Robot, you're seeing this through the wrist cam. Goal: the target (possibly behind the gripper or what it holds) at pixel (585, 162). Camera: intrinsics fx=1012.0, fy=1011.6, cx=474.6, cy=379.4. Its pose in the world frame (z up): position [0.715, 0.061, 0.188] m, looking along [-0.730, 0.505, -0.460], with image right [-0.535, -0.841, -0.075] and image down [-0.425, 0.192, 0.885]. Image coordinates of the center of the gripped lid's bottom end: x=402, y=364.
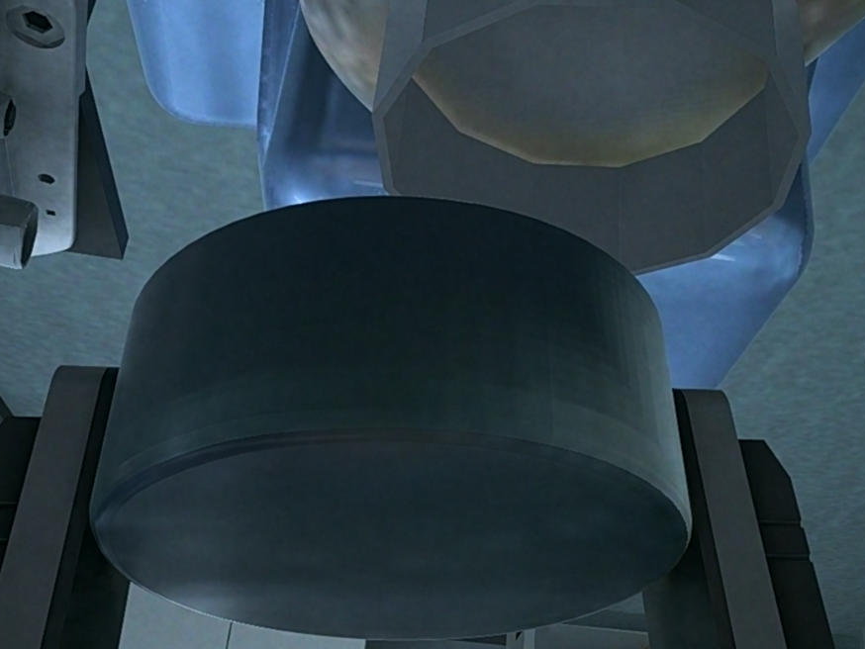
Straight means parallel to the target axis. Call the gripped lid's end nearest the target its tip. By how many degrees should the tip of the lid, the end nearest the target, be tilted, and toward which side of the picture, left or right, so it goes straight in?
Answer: 5.3° to the right

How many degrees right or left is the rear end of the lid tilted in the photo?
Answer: 5.3° right.

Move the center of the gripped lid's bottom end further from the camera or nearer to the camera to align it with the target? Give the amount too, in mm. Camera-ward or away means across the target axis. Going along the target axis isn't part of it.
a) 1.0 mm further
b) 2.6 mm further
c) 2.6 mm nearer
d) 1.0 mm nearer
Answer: c

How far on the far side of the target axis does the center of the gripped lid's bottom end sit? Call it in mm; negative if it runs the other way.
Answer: 2.6

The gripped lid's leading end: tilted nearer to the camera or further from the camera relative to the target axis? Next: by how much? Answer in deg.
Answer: further, 2.7°

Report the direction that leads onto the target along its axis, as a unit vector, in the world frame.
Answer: [0.00, 0.00, -1.00]

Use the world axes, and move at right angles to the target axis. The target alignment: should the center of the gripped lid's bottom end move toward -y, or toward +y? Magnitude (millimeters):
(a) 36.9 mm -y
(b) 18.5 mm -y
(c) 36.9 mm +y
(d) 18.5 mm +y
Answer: b

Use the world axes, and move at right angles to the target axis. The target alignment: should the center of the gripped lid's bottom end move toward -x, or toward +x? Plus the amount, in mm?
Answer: -x, 9.3 mm

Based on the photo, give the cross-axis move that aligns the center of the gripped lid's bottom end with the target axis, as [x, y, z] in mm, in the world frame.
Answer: [-9.3, -18.5, 0.0]

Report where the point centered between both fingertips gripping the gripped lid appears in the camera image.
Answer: x=398, y=431

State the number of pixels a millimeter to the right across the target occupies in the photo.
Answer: 7.8

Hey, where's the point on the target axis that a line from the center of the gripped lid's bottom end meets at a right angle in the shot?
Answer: x=579, y=367

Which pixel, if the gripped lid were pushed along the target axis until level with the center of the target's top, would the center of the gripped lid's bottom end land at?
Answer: x=426, y=163

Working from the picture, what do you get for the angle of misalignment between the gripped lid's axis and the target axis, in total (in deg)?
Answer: 5.9°
